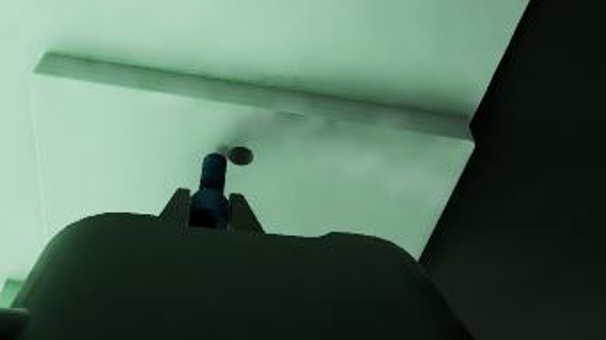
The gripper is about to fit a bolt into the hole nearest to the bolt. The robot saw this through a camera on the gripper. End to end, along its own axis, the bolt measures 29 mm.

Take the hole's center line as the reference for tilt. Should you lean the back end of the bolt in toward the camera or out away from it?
away
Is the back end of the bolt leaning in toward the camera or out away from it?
toward
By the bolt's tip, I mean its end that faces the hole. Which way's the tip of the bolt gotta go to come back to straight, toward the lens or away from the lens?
Toward
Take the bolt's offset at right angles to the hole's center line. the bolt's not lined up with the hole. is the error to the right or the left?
to the left
